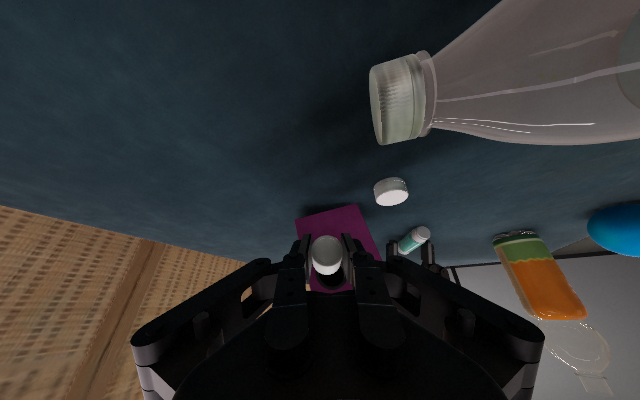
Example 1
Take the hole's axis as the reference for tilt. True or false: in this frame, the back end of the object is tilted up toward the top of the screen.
True

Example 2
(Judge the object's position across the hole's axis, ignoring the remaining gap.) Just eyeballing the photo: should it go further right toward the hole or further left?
It should go further right.

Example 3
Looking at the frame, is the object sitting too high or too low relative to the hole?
Too high
